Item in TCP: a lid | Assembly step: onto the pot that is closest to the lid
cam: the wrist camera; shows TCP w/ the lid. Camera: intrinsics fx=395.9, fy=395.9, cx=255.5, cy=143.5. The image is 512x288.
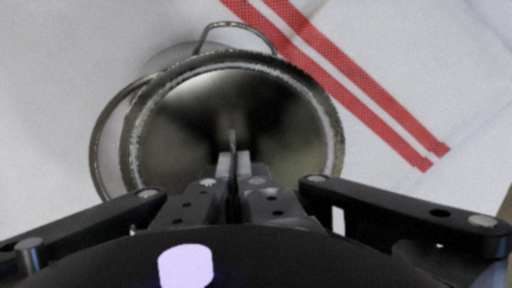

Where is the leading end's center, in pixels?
(234, 159)
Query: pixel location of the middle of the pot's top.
(197, 169)
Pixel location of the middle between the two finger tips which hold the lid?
(235, 171)
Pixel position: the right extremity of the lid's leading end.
(328, 161)
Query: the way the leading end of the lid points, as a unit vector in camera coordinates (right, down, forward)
[-0.09, -0.43, 0.90]
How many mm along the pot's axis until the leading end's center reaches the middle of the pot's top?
2 mm
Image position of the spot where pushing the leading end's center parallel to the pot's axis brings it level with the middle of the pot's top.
(234, 157)
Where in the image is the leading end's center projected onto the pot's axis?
(197, 171)
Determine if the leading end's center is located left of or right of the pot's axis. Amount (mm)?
Right, 16 mm
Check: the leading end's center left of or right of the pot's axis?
Right
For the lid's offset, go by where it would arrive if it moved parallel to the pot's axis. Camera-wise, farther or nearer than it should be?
Nearer
